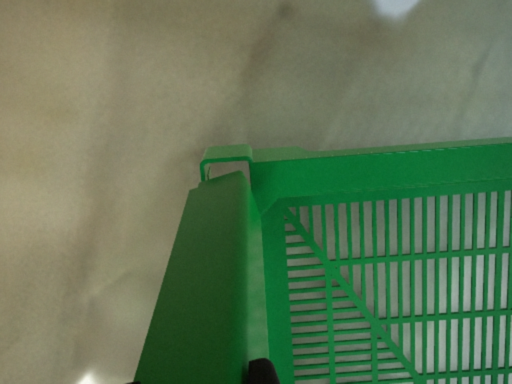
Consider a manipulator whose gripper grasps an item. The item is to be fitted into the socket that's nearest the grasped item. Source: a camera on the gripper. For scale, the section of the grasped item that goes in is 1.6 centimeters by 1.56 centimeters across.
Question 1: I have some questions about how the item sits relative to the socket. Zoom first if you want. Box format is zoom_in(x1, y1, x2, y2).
zoom_in(140, 130, 280, 270)
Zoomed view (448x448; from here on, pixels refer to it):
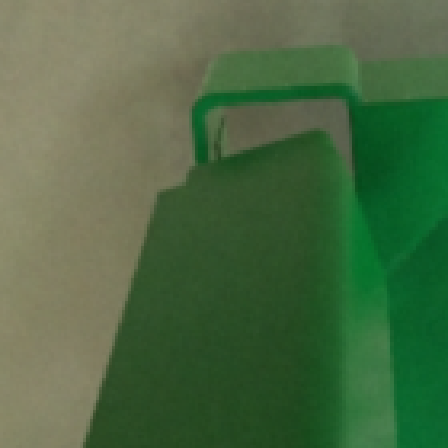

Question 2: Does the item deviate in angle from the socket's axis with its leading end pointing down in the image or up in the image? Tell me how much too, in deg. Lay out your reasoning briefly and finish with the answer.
Leading end at (280,211)
50 mm back along its center line: (261,413)
If it were straight, that would be at (264,369)
The difference has a component of 43.7 px down in the image
At about 11.43 px/mm, that's 43.7 / 11.43 = 3.8 mm
Its rear end leans asin(3.8 / 50) = 4° that way, so its leading end points up in the image
Answer: up, 4°

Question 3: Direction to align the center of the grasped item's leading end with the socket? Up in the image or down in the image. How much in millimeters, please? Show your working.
Leading end at (280,211), socket at (281,172)
Gap along the axis ≈ 7.2 mm
Pushed straight in, it lands at (282,194)
Its miss has a component of 22.5 px down in the image
Scale that way ≈ 8.66 px/mm
Offset = 22.5 / 8.66 = 2.6 mm
Answer: up, 2.6 mm

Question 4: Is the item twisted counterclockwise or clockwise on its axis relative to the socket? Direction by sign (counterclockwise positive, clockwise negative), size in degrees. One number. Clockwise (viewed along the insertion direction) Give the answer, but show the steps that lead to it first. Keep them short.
Across its leading end, its midline runs from (212,232) to (349,190)
Matched to the socket, that would run from (209,216) to (352,206)
So it's rolled about 14° counterclockwise
Answer: 14

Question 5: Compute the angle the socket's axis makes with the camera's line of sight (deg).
14°

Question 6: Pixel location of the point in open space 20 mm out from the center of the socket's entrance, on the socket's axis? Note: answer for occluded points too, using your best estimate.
(276,219)

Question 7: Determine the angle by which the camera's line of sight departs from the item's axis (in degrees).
20°

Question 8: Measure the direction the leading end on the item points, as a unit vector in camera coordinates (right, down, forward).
[-0.01, -0.33, 0.95]

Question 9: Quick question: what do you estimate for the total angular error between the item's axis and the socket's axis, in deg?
4°
